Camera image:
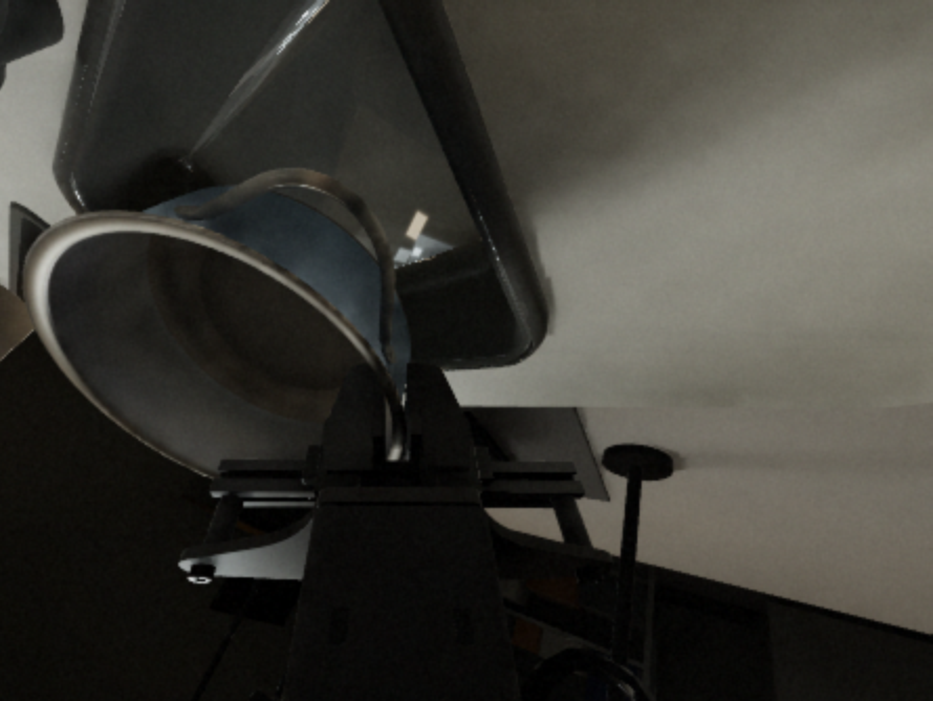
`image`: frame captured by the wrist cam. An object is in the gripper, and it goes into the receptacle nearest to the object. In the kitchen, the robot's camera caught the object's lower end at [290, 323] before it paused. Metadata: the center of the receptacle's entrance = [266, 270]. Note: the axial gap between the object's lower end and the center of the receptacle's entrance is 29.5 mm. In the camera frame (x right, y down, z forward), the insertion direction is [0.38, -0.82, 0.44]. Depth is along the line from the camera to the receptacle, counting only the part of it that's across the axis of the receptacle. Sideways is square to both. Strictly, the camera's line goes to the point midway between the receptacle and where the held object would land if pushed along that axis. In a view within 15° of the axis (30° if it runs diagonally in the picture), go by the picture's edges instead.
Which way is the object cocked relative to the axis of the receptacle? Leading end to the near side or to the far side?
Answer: far side
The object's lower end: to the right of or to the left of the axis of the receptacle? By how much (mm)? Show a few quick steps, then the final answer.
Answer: Leading end at [290, 323], receptacle at [266, 270]
Gap along the axis ≈ 29.5 mm
Pushed straight in, it lands at [322, 279]
Its miss has a component of 49.2 px right
Scale that way ≈ 2.22 px/mm
Offset = 49.2 / 2.22 = 22.2 mm
=> 22.2 mm right
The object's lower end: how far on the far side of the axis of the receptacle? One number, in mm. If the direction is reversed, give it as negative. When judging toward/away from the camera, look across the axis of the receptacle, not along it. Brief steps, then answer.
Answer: Leading end at [290, 323], receptacle at [266, 270]
Gap along the axis ≈ 29.5 mm
Pushed straight in, it lands at [322, 279]
Its miss has a component of 29.7 px to the near side
Scale that way ≈ 1.14 px/mm
Offset = 29.7 / 1.14 = 26.1 mm
=> -26.1
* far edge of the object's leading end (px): [245, 372]
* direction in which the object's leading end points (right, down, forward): [0.19, -0.71, 0.68]
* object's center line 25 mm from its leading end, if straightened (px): [259, 366]
